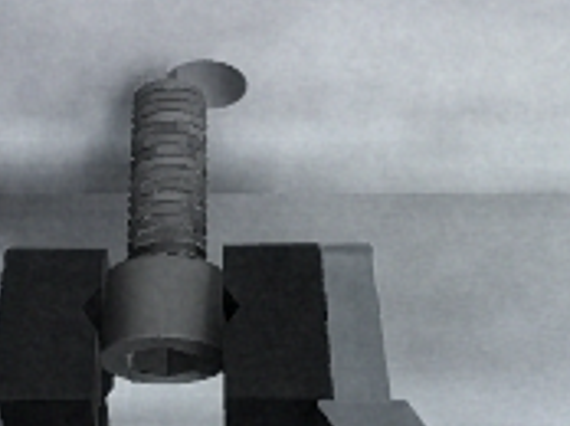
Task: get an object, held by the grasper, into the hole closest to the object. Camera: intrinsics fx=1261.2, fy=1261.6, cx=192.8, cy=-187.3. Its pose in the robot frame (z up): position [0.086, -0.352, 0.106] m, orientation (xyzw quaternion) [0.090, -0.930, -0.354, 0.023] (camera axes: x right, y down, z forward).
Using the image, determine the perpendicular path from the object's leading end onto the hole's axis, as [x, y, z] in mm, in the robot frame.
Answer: [-3.9, -0.5, 0.0]
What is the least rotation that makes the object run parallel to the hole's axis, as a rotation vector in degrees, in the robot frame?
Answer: [5, 2, 0]
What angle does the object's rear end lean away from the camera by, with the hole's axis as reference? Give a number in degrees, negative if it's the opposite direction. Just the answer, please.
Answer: 6
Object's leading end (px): x=170, y=98
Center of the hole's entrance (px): x=205, y=86
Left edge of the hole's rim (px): x=165, y=85
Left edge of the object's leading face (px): x=132, y=98
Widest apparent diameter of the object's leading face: 74 px
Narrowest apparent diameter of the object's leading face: 38 px
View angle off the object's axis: 60°
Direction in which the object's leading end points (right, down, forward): [0.01, -0.73, 0.68]
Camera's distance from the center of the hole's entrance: 14.4 cm
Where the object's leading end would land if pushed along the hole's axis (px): x=170, y=84
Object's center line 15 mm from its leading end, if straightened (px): x=165, y=221
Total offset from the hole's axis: 3.9 mm
